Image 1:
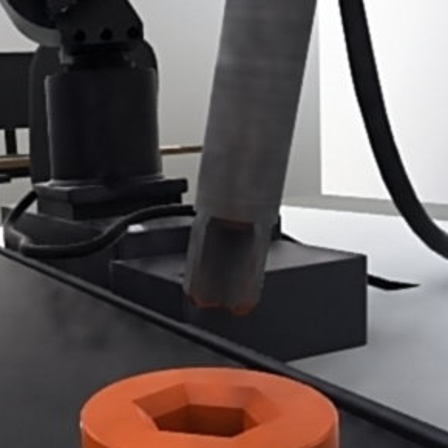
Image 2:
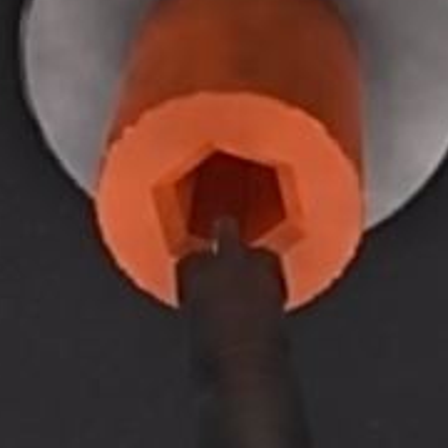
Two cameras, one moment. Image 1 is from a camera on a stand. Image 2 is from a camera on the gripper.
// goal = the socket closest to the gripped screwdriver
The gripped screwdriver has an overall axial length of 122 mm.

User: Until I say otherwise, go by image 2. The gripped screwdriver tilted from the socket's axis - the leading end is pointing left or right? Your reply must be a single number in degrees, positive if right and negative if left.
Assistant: -6

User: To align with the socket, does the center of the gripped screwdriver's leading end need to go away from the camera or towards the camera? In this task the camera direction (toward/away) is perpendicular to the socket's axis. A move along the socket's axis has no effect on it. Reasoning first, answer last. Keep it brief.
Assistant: Image 2: leading end at (226, 256), socket at (229, 211)
Image 1: leading end at (220, 304), socket at (205, 407)
Let g be the gap along the axis, d the offset away from image 2's camera, and s the offset to the right in image 2
s ≈ 0.3 mm
In image 2 it looks 4.4 mm out along the axis: 0.54 g + 0.84 d = 4.4
In image 1 it looks 11.0 mm out along the axis: 0.93 g - 0.17 d - 0.32 s = 11.0
Solving: g = 11.5 mm, d = -2.2 mm
=> Away

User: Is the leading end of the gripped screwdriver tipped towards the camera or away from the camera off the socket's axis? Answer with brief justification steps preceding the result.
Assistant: If it were straight, the gripped screwdriver would be seen about 34° from end-on
It's seen about 26° from end-on
Its back end leans 34 - 26 = 8° towards the camera, so its leading end points away from the camera
=> Away
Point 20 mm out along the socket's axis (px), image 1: (198, 229)
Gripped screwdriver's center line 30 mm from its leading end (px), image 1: (267, 22)
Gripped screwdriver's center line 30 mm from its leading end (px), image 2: (250, 417)
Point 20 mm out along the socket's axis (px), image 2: (216, 326)
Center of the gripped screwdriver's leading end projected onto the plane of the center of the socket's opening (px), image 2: (233, 193)
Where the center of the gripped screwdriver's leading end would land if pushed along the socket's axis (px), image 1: (223, 404)
